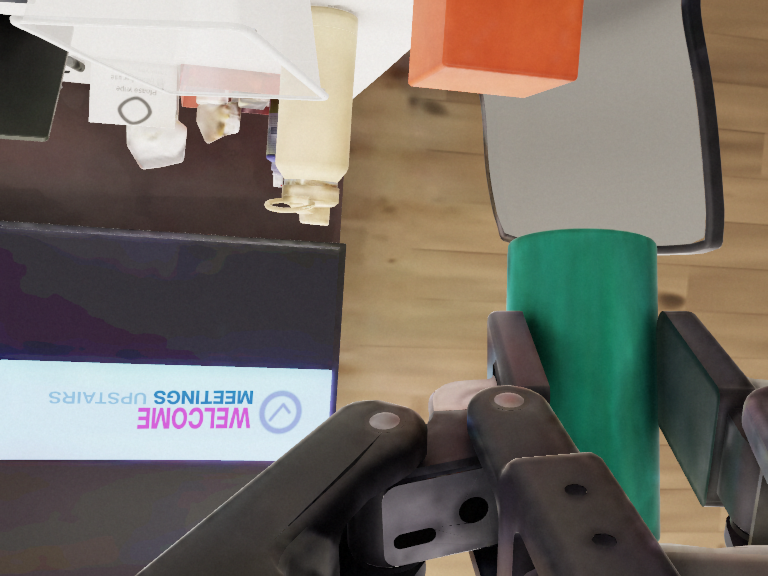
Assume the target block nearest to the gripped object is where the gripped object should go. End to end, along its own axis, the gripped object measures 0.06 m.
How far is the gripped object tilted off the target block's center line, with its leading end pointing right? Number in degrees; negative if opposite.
-3
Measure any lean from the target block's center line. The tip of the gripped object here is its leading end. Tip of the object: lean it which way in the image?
Right
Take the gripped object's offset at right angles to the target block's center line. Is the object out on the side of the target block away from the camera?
No
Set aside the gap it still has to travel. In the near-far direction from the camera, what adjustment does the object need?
Move it farther from the camera.
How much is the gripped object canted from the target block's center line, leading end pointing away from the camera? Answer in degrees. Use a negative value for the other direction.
13
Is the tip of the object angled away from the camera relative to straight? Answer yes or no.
yes
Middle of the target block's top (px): (487, 84)
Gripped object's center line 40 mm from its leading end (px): (580, 434)
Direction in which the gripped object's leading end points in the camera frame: [0.04, -0.99, 0.16]
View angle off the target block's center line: 80°
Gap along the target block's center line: 33.9 mm
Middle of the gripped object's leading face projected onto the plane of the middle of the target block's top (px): (593, 81)
